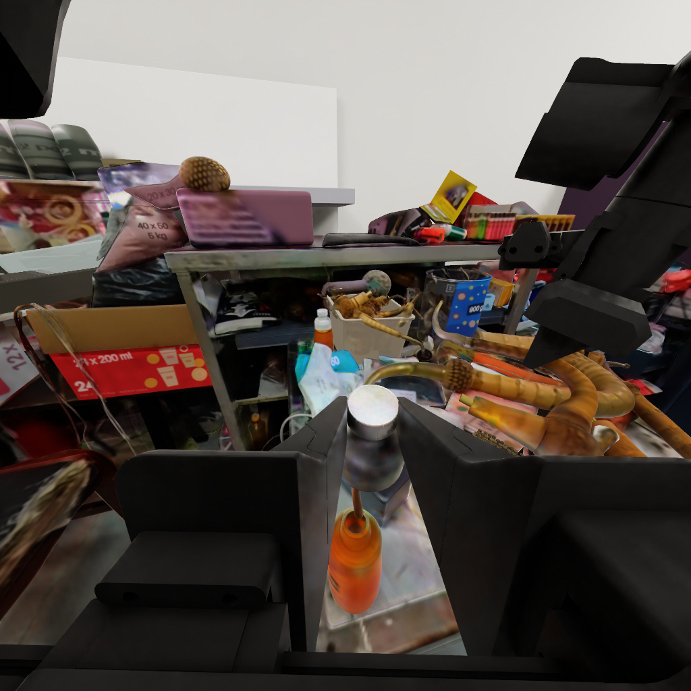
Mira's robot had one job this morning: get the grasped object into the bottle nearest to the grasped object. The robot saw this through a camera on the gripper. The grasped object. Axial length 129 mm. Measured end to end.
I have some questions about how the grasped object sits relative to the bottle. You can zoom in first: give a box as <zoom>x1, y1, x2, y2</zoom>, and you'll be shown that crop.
<zoom>320, 470, 420, 570</zoom>
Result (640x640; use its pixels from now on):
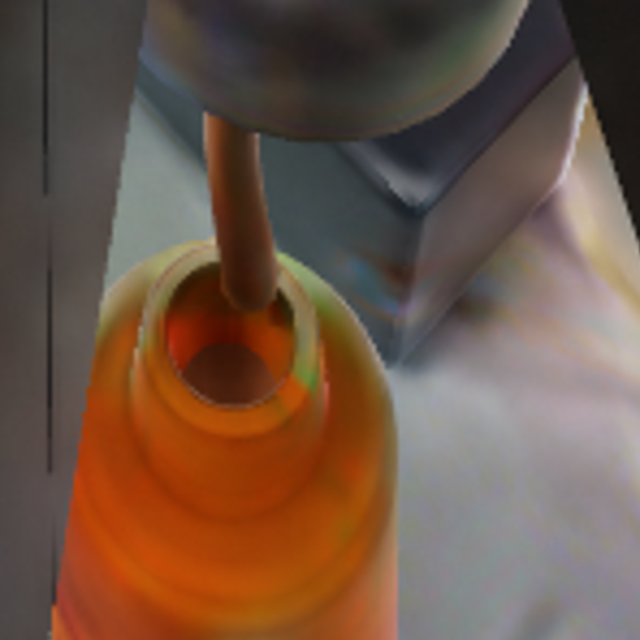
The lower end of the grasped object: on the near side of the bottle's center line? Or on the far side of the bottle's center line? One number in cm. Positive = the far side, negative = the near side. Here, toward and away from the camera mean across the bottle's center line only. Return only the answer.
0.50
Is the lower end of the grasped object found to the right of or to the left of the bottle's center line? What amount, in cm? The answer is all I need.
right, 0.19 cm
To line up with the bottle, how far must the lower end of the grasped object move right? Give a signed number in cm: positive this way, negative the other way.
-0.19
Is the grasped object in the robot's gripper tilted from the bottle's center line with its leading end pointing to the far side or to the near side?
far side
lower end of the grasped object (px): (249, 281)
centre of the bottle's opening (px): (230, 332)
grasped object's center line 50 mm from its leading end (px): (268, 92)
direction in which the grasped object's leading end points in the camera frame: [0.00, 0.80, 0.60]
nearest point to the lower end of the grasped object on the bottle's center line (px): (231, 326)
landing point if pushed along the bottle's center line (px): (249, 287)
